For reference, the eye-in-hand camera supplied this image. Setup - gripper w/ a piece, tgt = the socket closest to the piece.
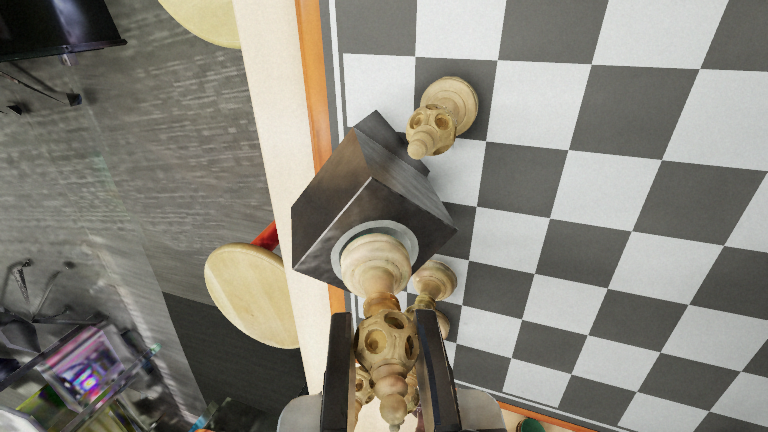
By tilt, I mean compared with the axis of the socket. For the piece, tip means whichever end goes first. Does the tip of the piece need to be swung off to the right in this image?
No.

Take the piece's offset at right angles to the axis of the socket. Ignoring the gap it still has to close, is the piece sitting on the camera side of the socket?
Yes

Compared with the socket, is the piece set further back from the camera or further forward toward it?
Further forward

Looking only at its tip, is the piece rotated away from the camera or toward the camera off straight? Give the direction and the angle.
Away from the camera, 6°
